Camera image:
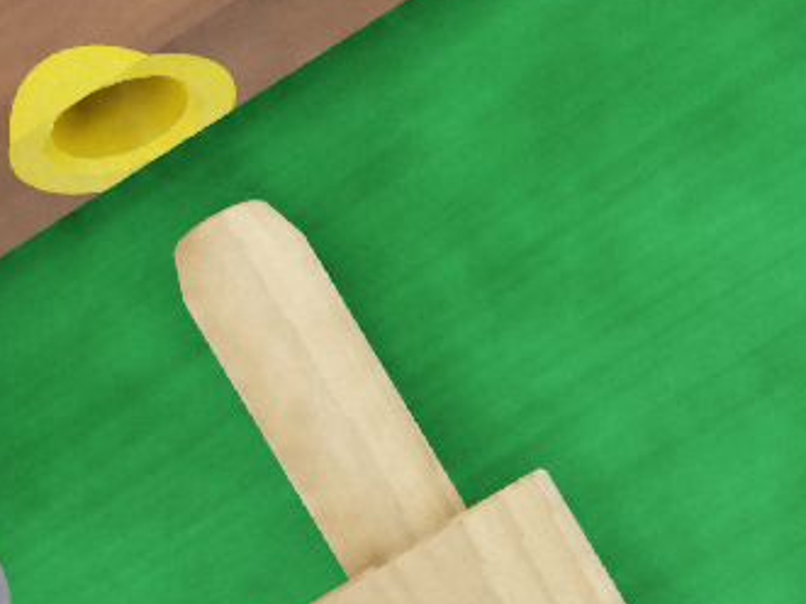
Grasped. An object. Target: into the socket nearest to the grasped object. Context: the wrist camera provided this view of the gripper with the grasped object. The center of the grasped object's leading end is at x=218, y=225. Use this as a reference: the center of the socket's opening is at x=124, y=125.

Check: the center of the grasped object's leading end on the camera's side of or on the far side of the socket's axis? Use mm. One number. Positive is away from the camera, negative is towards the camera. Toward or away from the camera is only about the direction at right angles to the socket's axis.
-0.5
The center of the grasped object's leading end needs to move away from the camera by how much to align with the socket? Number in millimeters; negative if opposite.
+0.5
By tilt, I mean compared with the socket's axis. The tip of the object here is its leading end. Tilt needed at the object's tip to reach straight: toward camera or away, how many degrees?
Away, 12°
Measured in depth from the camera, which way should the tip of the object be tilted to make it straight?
Away from the camera
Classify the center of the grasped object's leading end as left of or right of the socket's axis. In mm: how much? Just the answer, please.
Right, 2.6 mm
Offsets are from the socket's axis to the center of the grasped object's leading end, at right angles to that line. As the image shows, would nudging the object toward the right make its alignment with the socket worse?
Yes
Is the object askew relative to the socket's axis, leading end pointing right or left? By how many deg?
Left, 6 deg
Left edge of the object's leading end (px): x=165, y=254
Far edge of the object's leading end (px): x=222, y=238
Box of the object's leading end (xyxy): [165, 193, 270, 256]
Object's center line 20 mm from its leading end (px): x=392, y=516
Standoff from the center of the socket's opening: 8.6 mm
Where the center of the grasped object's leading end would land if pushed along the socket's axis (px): x=163, y=105
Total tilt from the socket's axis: 14 deg
